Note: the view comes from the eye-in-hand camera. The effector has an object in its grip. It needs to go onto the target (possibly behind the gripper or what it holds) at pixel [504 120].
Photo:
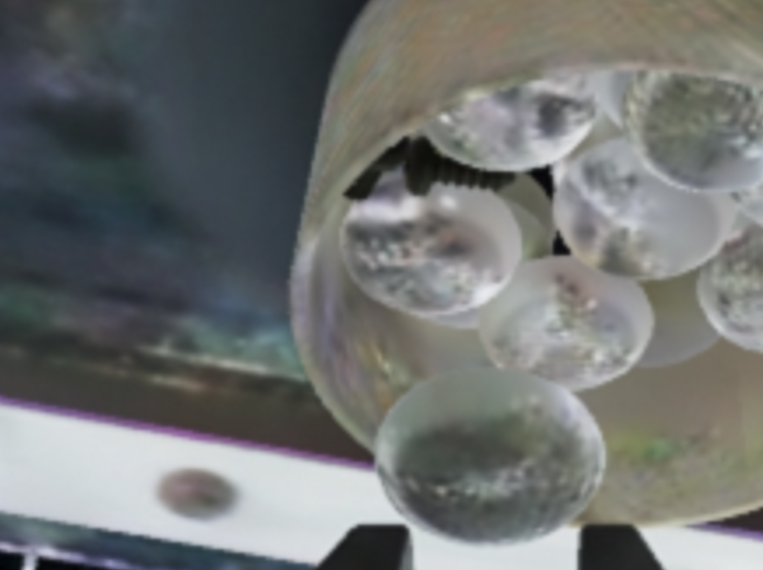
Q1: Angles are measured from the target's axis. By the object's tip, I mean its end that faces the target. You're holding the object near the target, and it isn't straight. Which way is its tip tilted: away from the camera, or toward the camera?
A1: away
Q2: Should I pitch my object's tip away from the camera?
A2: No.
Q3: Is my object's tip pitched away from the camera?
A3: Yes.
